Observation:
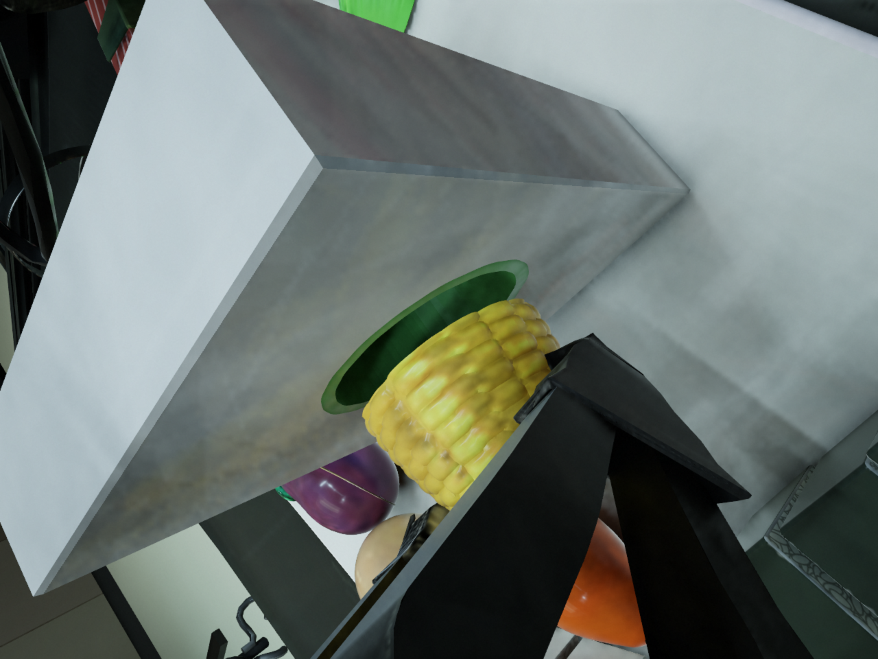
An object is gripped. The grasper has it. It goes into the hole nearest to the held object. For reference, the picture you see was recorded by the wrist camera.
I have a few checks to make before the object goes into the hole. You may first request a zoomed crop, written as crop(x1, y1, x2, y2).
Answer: crop(260, 170, 580, 490)
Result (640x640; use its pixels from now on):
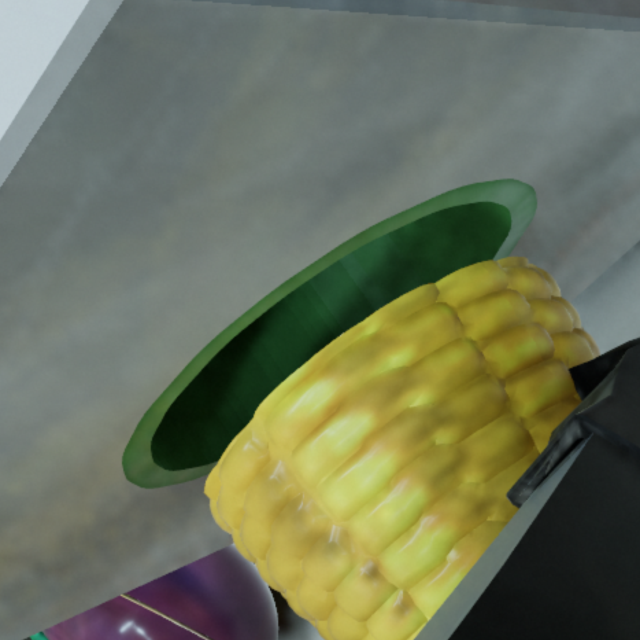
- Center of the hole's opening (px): (333, 343)
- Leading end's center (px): (375, 392)
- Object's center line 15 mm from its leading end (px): (465, 517)
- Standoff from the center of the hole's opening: 5 mm
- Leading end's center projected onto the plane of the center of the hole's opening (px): (344, 348)
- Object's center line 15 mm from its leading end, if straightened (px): (465, 519)
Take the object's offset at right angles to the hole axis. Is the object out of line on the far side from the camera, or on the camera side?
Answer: On the far side from the camera, 4 mm.
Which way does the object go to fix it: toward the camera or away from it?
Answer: Toward the camera, 4 mm.
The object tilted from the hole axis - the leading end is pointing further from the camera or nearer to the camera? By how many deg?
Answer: Further, 5 degrees
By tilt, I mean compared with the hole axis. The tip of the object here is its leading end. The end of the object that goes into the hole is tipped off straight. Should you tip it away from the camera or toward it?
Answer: toward
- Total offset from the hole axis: 4 mm
